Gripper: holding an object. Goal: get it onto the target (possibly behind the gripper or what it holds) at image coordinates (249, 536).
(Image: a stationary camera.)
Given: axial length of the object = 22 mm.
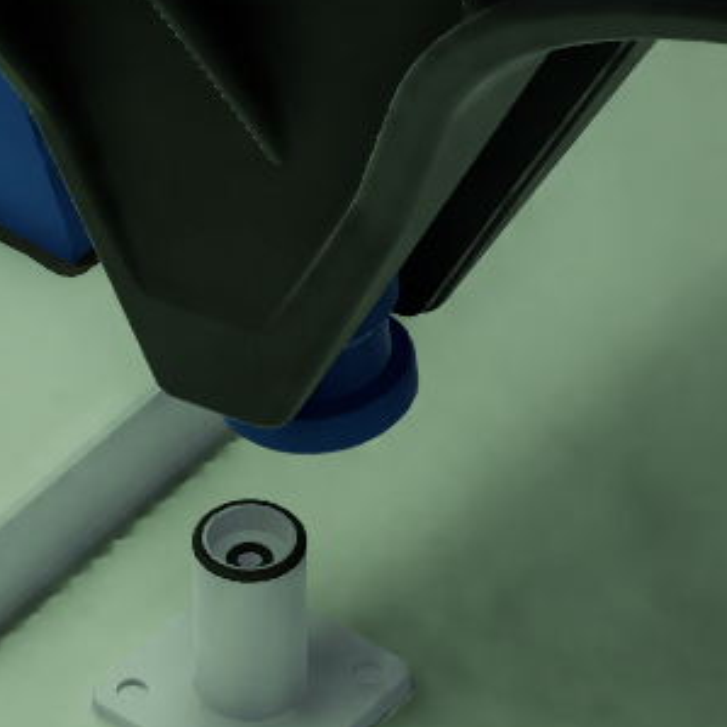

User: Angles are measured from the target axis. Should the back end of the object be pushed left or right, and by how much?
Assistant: Right, 5°

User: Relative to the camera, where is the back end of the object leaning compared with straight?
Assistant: Away from the camera

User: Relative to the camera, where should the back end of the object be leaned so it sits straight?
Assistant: Toward the camera

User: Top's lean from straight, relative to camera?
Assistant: 5° away from the camera.

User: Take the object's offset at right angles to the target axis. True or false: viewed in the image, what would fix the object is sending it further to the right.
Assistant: False

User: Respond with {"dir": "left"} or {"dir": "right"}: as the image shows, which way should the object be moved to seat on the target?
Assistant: {"dir": "left"}

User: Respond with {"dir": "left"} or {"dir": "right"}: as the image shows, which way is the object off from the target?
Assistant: {"dir": "right"}

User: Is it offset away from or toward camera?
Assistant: Away

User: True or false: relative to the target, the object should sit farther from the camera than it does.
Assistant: False

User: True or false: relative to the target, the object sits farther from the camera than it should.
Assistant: True
